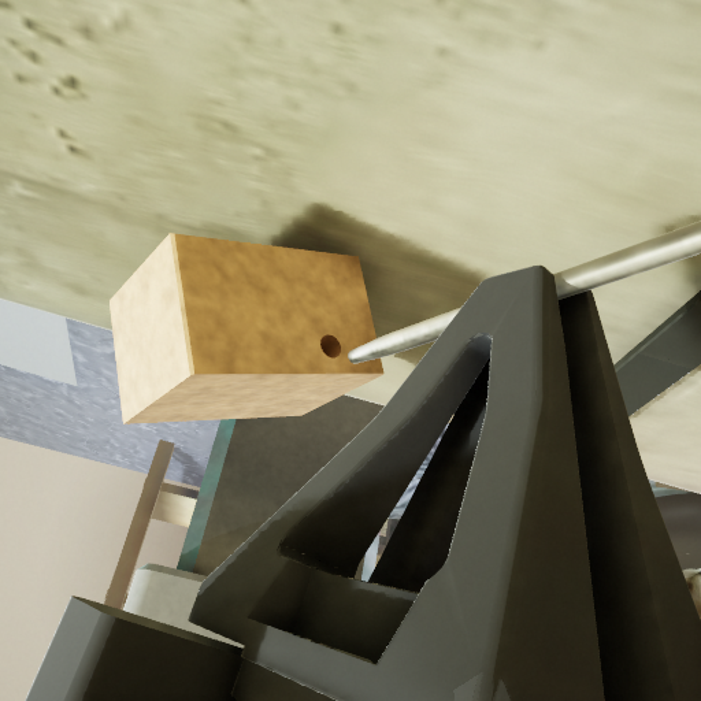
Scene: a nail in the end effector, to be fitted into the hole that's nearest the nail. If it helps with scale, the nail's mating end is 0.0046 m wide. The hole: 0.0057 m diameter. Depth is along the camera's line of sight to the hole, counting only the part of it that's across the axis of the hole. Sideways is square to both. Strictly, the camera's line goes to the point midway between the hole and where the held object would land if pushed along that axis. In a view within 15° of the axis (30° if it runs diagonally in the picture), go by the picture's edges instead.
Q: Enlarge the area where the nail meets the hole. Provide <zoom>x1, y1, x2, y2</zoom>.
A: <zoom>320, 270, 480, 430</zoom>
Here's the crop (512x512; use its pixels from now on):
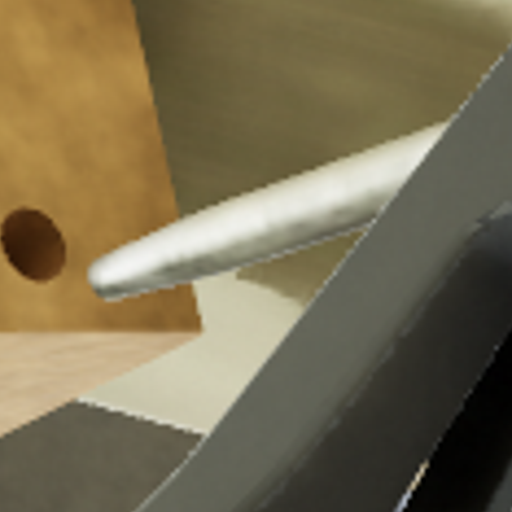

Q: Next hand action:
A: Tilt the nail's tail end 6.6° up in the image, pivoting on its leading end. Shift the nail 0.0047 m up in the image and 0.0028 m towards the camera. Then push it straight in.

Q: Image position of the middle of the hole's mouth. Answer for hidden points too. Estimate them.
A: x=33, y=244

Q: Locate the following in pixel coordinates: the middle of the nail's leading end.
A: x=105, y=278

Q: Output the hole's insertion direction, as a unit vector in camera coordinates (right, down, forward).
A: [-0.59, 0.34, 0.73]

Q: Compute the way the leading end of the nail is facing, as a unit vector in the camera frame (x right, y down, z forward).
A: [-0.63, 0.23, 0.74]

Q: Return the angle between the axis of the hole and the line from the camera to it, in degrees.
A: 41.6°

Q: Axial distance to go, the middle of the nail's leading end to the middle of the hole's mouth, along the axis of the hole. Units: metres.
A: 0.0019 m

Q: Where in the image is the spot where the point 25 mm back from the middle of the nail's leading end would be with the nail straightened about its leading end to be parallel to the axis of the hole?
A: x=335, y=151

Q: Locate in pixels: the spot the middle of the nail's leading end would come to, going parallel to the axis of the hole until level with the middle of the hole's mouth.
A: x=90, y=287

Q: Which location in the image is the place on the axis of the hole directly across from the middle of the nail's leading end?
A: x=48, y=236
